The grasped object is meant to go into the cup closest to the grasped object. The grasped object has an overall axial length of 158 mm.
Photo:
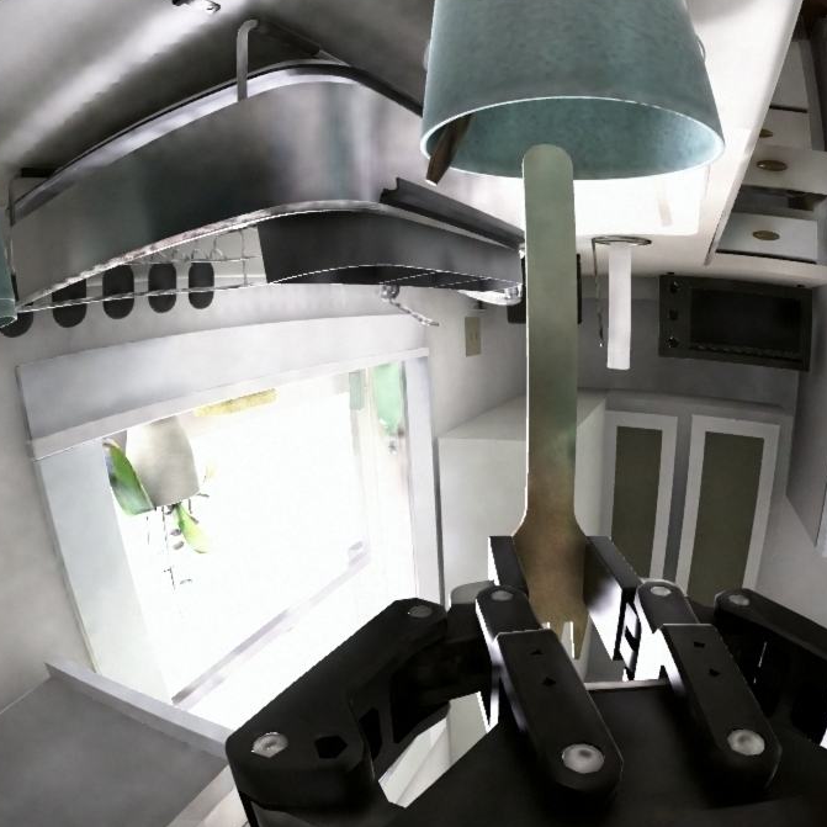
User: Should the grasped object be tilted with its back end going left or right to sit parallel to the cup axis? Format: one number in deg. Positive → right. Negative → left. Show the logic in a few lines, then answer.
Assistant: Leading end at x=546, y=145
50 mm back along its center line: x=552, y=310
If it were straight, that would be at x=553, y=311
The difference has a component of 1.2 px left
At about 3.56 px/mm, that's 1.2 / 3.56 = 0.3 mm
Its back end leans asin(0.3 / 50) = 0° that way
So: 0
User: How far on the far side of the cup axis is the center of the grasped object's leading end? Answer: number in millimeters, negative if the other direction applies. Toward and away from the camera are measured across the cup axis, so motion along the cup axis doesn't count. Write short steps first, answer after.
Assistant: Leading end at x=546, y=145, cup at x=573, y=148
Gap along the axis ≈ 2.0 mm
Pushed straight in, it lands at x=546, y=139
Its miss has a component of 8.7 px toward the camera
Scale that way ≈ 0.96 px/mm
Offset = 8.7 / 0.96 = 9.1 mm
So: -9.1
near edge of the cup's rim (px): x=573, y=97
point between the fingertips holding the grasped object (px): x=547, y=566
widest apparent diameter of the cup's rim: 293 px
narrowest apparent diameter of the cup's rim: 81 px
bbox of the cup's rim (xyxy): [426, 98, 719, 179]
